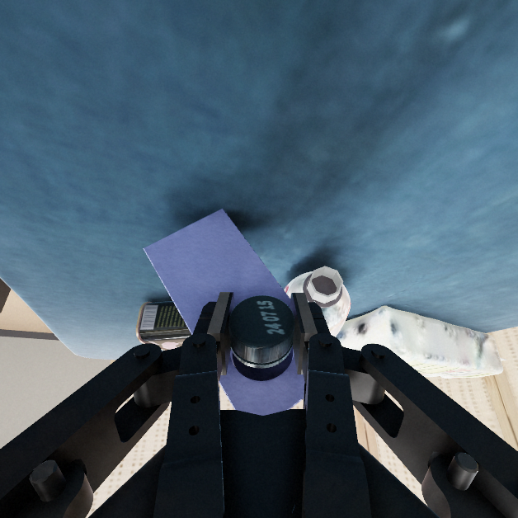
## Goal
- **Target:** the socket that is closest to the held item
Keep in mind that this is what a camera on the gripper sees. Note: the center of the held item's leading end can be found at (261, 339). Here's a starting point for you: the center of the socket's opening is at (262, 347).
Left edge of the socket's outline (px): (229, 346)
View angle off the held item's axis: 33°
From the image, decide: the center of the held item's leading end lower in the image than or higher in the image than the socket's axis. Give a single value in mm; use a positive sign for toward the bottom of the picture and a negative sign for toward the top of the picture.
-1.6
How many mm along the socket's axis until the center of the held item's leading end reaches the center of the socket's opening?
Can't tell exactly from nearly end-on: about 1 to 17 mm. A side view would help.
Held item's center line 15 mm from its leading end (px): (262, 321)
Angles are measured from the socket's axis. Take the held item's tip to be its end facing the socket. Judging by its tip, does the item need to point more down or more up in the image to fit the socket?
up
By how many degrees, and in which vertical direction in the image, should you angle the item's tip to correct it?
20° up
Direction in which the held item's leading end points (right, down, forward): [-0.06, 0.70, 0.71]
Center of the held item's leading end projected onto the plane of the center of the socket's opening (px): (262, 343)
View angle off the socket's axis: 11°
